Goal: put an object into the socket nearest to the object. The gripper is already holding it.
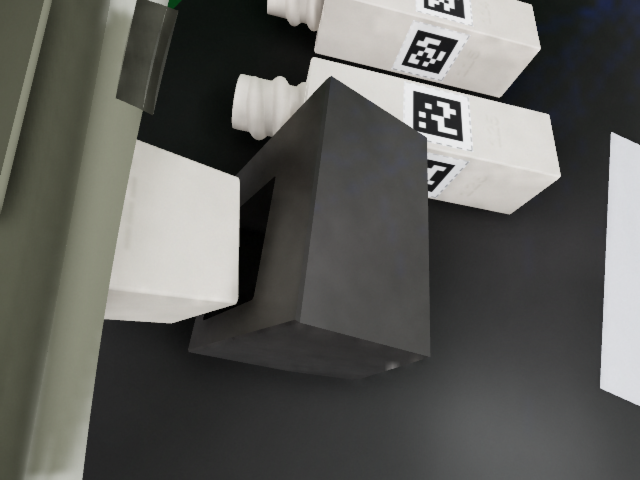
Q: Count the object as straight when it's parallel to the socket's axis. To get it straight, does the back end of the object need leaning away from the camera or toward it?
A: Away from the camera
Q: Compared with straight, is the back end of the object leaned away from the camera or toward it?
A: Toward the camera
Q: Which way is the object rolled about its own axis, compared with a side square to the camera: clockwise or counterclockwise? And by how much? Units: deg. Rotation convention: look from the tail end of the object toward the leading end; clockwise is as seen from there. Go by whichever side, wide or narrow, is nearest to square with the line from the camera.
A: counterclockwise, 20.7 degrees
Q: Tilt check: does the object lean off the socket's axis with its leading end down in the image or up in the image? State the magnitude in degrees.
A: up, 5.4 degrees
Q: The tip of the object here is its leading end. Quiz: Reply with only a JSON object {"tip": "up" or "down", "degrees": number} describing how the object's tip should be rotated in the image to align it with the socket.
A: {"tip": "down", "degrees": 5.4}
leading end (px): (205, 254)
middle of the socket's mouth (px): (237, 251)
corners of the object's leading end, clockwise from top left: (179, 217), (241, 177), (240, 303), (172, 324)
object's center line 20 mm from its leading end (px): (125, 237)
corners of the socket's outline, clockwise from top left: (226, 219), (276, 175), (253, 299), (202, 320)
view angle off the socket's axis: 72.0 degrees
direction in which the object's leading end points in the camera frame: [0.70, 0.21, 0.69]
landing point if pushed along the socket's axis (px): (234, 263)
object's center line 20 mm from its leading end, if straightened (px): (123, 228)
